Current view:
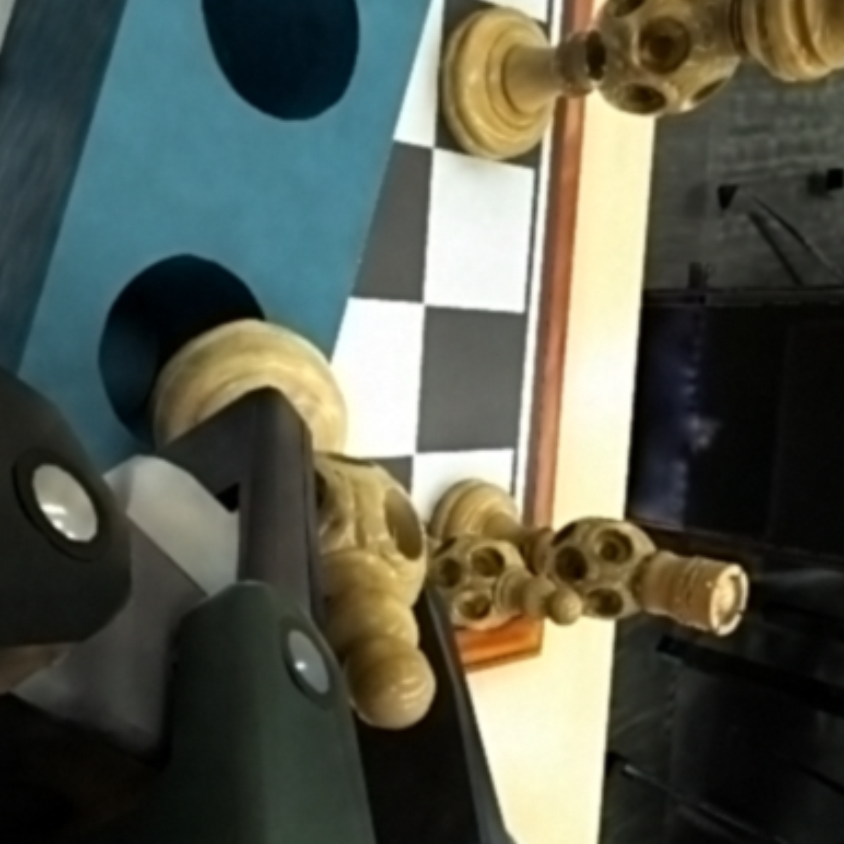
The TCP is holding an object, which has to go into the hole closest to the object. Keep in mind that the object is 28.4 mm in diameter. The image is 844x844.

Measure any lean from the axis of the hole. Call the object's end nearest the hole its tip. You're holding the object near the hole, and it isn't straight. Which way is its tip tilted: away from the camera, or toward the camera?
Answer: away

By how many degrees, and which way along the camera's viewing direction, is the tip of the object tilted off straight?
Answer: 21.7° away from the camera

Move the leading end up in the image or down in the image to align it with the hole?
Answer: up

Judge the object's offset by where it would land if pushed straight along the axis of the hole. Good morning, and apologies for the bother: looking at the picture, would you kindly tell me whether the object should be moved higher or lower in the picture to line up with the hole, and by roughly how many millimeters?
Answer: Higher, by 7.7 mm

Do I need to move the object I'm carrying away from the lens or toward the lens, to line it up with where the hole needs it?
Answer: I need to move it toward the lens.

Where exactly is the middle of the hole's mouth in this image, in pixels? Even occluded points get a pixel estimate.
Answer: [190, 356]

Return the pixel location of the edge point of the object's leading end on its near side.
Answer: [147, 394]

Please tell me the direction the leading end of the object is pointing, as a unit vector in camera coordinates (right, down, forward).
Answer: [-0.18, -0.37, 0.91]

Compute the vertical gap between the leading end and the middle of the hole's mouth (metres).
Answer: 0.0076 m

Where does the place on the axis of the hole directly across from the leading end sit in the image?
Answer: [217, 358]

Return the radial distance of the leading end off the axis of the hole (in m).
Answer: 0.0095 m
